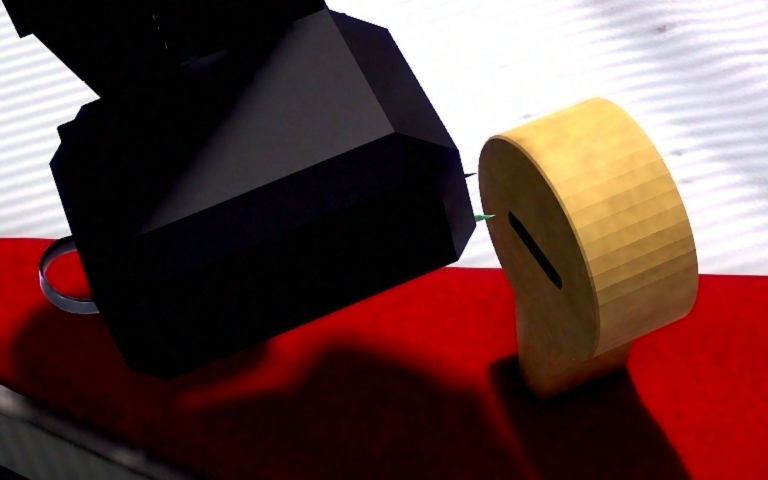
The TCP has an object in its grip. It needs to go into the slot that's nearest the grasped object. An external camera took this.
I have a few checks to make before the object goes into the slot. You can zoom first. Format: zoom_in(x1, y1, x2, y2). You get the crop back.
zoom_in(350, 0, 690, 340)
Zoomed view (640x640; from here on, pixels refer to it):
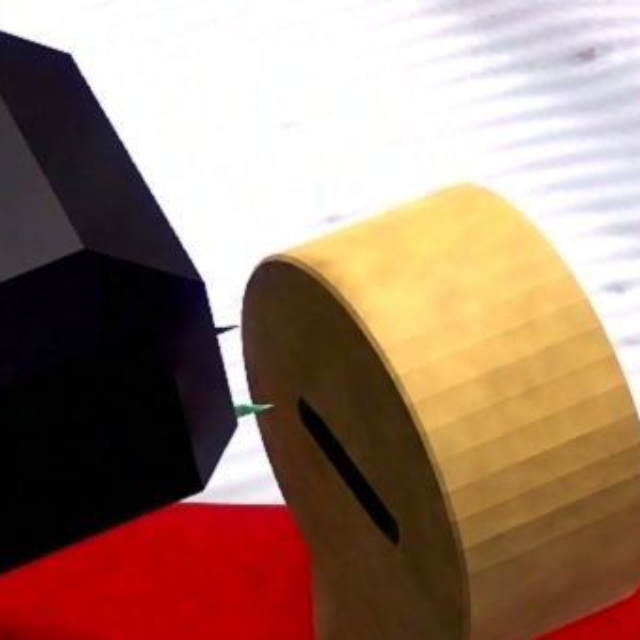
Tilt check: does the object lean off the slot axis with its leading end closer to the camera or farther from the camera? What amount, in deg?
farther, 2 degrees
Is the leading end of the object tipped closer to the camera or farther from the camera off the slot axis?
farther
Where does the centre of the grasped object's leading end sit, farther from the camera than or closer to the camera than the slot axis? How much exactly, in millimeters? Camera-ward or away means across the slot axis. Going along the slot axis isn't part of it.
farther, 9.5 mm
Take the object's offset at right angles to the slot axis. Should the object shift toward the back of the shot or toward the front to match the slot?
Toward the front
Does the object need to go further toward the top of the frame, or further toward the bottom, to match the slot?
Further toward the bottom
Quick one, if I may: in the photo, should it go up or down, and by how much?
Down, 16.5 mm
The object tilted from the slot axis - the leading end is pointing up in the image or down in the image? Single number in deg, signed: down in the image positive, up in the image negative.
10
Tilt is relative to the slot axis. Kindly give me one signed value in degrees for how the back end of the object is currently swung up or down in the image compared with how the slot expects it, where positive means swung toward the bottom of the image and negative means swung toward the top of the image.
-10°
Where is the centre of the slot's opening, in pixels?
(347,470)
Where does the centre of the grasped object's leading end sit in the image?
(261,363)
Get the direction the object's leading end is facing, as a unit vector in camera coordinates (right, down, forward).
[0.94, -0.19, 0.29]
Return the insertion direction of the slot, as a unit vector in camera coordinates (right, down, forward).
[0.90, -0.36, 0.26]
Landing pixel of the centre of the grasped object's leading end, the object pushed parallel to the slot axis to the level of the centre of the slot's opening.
(274,358)
